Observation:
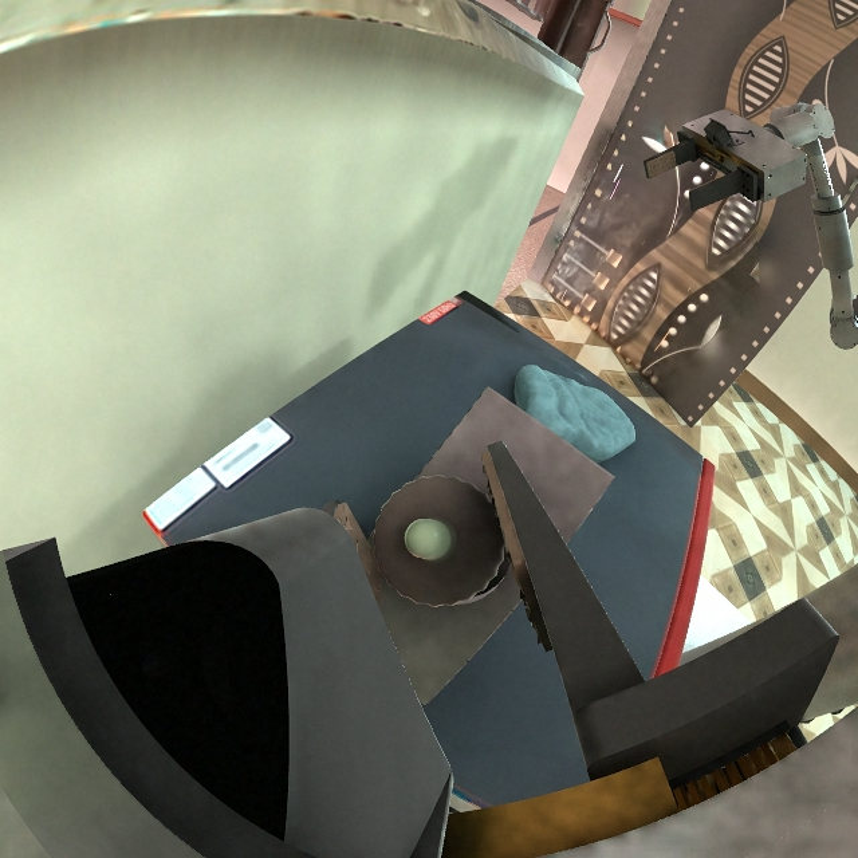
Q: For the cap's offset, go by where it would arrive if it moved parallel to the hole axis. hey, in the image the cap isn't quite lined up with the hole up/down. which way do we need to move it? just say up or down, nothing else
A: down

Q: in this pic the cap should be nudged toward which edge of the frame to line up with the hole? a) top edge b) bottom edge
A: b

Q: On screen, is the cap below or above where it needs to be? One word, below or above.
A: above

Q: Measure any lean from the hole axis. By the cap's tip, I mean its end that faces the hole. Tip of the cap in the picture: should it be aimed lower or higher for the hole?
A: higher
